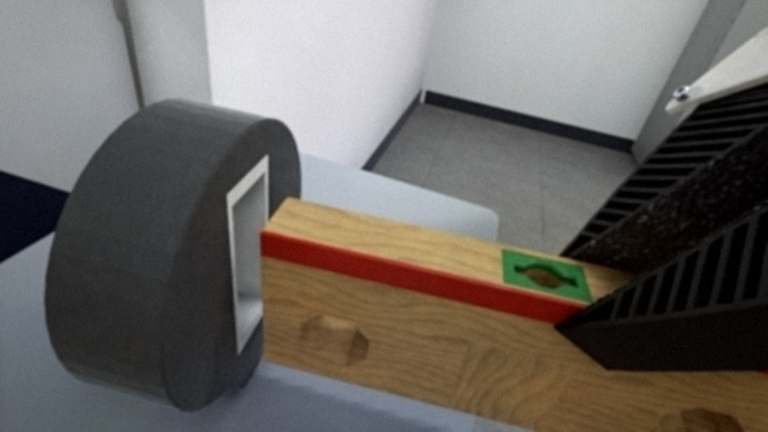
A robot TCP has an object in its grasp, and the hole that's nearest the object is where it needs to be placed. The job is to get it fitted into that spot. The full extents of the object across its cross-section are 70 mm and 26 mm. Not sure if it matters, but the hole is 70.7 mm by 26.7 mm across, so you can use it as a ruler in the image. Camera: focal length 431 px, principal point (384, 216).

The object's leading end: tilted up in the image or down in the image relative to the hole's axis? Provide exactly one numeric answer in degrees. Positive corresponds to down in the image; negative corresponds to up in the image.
1

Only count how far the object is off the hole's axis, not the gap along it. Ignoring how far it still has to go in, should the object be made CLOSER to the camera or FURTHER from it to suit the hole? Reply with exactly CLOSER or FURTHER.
CLOSER

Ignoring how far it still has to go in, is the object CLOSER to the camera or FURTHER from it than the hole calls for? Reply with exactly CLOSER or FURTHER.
FURTHER

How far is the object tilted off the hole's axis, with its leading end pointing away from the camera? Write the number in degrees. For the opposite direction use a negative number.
1

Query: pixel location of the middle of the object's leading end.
(275, 283)

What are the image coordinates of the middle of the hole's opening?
(252, 261)

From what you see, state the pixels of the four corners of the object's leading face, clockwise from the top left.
(287, 196), (286, 318), (263, 361), (259, 233)

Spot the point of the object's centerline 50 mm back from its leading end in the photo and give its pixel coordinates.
(392, 311)

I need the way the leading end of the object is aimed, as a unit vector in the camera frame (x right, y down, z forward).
[-0.97, -0.21, 0.09]

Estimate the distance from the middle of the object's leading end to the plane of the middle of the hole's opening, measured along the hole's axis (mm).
10.0 mm

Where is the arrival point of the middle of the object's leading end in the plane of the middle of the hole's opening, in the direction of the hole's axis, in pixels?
(252, 277)

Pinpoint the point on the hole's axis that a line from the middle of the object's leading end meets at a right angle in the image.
(275, 267)
